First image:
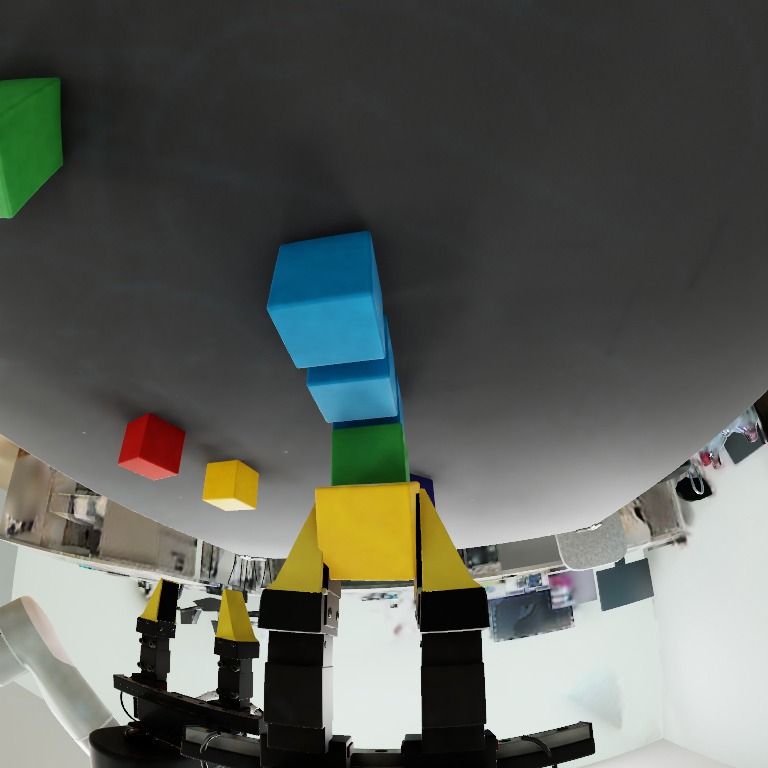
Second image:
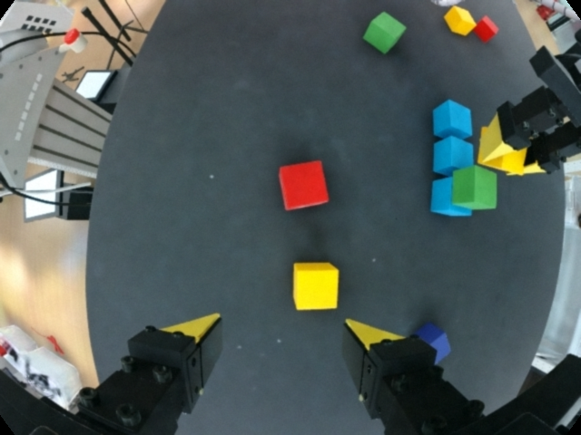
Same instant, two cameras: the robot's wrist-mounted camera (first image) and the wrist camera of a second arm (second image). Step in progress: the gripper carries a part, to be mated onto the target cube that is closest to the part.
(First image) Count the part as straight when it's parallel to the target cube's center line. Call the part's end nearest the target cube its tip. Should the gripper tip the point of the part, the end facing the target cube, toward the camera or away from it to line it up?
Away from it
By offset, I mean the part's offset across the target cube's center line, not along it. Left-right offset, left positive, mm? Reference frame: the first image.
-5.0 mm
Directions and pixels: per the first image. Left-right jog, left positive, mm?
5.0 mm
